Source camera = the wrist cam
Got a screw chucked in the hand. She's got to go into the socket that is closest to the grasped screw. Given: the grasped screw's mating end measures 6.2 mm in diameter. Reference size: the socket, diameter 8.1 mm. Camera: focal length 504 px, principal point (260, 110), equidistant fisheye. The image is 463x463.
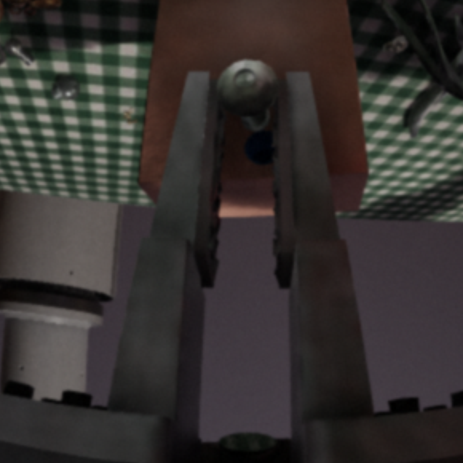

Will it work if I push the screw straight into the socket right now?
Yes. It's lined up and straight, so push it straight in.
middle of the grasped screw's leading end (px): (256, 118)
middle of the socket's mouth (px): (263, 147)
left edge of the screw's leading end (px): (242, 121)
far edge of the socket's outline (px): (260, 132)
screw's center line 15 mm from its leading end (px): (245, 80)
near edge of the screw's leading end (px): (258, 131)
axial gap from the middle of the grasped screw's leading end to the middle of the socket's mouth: 15 mm
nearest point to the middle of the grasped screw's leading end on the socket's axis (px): (257, 118)
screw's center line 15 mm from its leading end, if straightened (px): (248, 81)
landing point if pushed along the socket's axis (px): (262, 147)
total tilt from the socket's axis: 2 degrees
